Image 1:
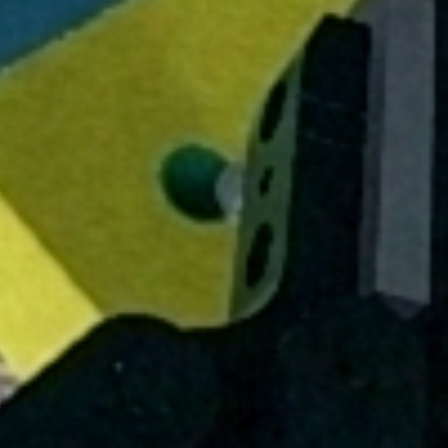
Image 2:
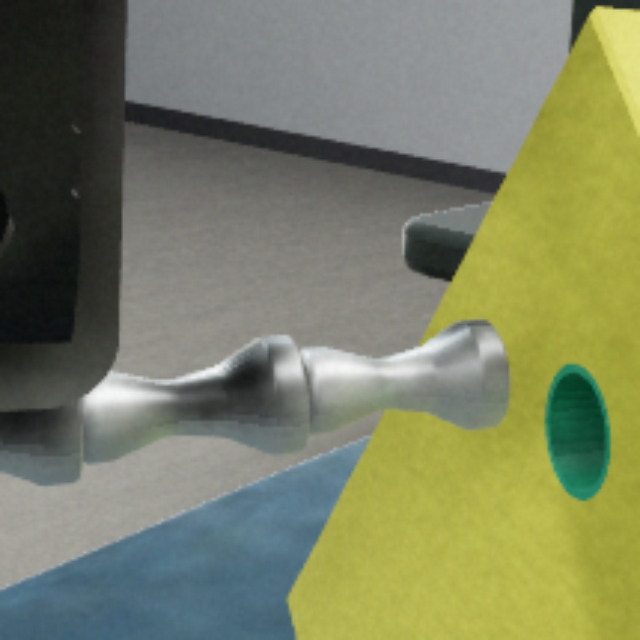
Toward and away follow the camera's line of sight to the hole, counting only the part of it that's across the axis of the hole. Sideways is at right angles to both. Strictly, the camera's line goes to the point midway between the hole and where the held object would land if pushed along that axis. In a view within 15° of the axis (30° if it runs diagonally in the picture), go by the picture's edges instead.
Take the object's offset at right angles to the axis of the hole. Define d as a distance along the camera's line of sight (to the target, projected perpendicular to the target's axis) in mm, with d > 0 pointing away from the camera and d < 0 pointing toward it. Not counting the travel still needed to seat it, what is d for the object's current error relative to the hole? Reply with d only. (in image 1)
-1.9
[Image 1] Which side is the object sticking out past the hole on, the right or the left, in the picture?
right
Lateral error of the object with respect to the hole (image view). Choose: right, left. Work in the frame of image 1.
Right
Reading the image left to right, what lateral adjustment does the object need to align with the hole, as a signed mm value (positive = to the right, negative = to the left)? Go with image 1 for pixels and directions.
-6.3 mm
